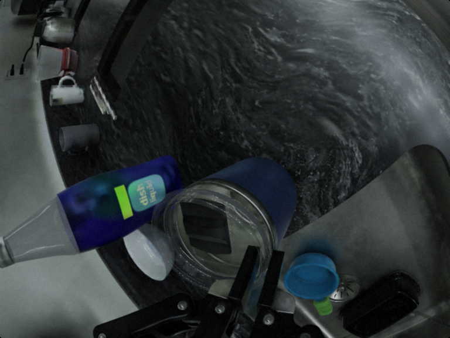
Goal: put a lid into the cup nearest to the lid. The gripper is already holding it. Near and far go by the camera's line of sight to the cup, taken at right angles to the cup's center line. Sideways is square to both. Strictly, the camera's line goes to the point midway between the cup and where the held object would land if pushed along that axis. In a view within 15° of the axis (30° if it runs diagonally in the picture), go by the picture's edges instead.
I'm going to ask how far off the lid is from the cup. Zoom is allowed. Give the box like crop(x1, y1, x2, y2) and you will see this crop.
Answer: crop(140, 110, 330, 300)
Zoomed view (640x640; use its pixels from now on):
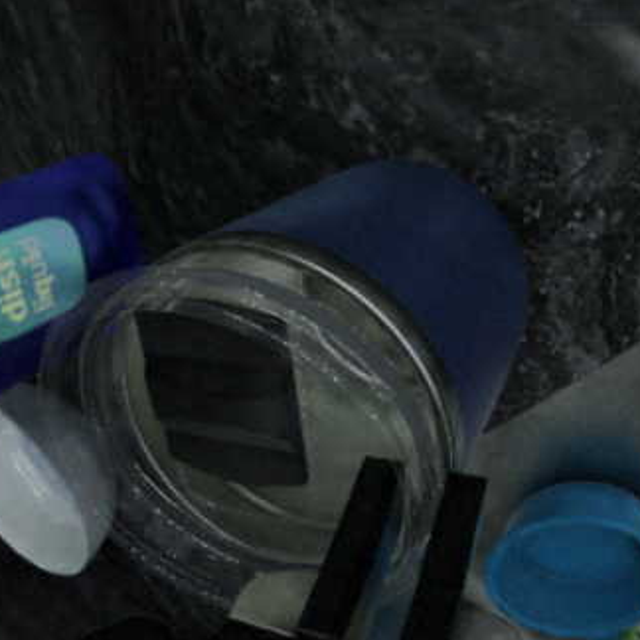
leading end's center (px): [249, 433]
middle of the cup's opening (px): [260, 429]
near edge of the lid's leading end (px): [360, 323]
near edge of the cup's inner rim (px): [372, 319]
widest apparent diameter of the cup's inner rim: 362 px
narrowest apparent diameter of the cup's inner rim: 258 px
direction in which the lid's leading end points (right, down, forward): [0.38, -0.32, 0.87]
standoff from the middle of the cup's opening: 6.8 mm
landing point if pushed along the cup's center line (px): [265, 417]
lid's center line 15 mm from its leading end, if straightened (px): [209, 470]
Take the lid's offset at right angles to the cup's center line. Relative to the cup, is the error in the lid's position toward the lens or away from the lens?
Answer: Toward the lens
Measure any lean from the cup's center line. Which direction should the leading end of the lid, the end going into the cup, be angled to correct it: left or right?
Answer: right
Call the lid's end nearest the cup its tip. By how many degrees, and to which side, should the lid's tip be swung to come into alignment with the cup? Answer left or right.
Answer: 8 degrees, right
